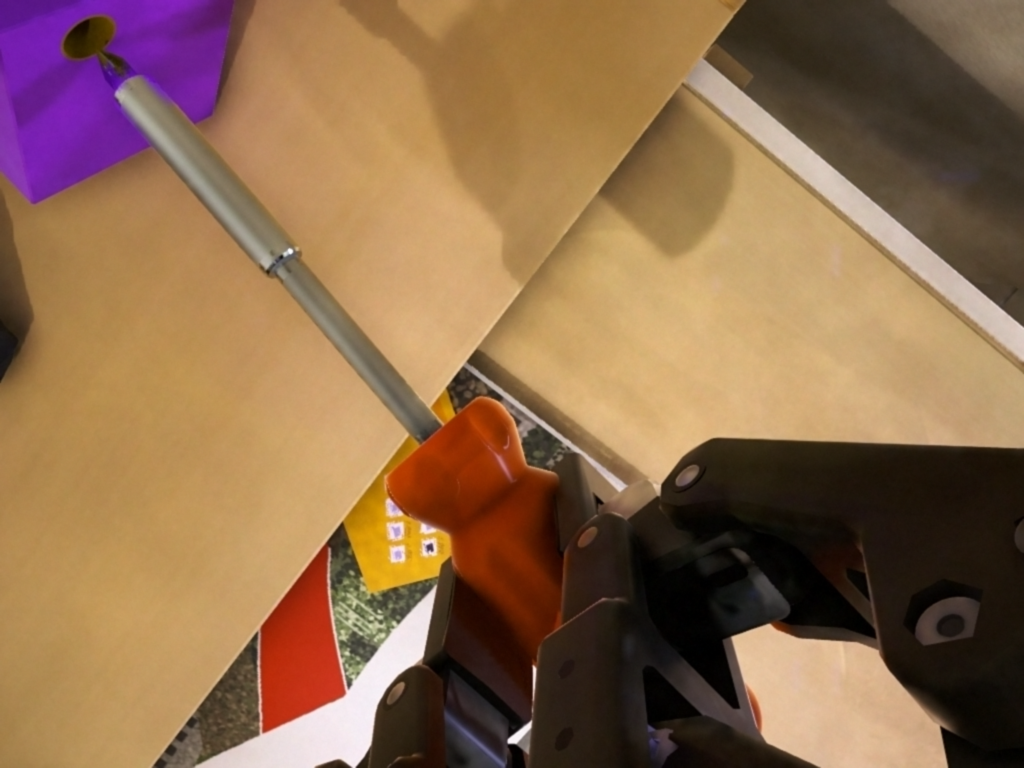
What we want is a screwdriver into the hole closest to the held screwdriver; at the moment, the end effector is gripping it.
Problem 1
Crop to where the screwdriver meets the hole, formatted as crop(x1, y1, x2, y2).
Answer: crop(0, 0, 210, 210)
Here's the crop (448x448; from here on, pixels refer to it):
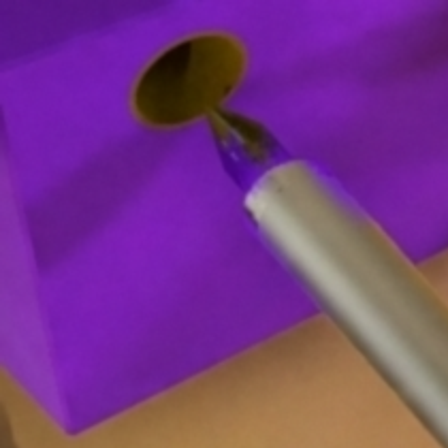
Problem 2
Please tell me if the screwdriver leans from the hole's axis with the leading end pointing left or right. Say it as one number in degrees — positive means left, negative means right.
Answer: -0.8
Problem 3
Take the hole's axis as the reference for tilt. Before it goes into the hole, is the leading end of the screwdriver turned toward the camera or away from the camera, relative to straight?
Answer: away
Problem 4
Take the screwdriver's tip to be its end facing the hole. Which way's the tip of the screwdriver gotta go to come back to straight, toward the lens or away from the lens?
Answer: Toward
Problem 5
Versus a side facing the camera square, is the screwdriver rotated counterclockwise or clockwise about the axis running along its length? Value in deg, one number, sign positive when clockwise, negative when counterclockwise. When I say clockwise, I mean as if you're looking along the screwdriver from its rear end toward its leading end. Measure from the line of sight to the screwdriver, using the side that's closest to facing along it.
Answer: +23.7
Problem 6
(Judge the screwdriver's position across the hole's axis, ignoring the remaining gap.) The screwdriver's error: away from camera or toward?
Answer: Away from the camera.
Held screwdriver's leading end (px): [209, 107]
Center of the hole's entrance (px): [189, 81]
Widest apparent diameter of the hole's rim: 117 px
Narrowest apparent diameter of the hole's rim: 71 px
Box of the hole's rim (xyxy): [135, 36, 242, 124]
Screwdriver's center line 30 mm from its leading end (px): [416, 345]
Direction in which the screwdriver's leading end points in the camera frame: [-0.66, -0.75, 0.00]
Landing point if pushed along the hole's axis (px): [200, 98]
